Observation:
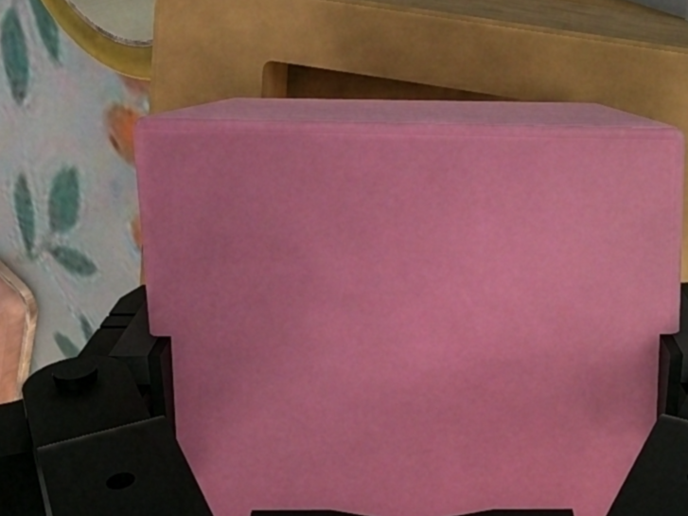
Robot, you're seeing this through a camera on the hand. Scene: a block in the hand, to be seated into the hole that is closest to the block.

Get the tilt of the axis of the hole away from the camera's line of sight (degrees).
22
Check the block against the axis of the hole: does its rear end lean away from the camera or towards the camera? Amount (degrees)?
9 degrees towards
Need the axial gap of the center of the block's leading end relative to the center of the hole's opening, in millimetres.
16.2
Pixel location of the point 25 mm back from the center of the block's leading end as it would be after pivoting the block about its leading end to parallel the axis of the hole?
[414, 335]
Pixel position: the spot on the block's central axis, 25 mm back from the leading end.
[416, 314]
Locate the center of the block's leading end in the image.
[417, 276]
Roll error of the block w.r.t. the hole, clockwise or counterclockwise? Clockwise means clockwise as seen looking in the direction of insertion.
Counterclockwise
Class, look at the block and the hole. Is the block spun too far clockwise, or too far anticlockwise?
anticlockwise
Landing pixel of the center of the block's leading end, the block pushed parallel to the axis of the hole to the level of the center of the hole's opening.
[419, 246]
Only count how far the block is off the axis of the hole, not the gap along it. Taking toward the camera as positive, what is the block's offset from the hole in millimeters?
1.1 mm
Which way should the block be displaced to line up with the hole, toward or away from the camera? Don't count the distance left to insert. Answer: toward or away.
away
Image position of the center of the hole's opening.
[421, 251]
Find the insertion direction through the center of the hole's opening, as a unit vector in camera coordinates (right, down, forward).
[0.01, -0.31, 0.95]
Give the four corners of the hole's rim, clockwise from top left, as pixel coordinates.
[265, 60], [627, 112], [560, 420], [236, 376]
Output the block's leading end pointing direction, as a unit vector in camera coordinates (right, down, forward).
[0.00, -0.17, 0.99]
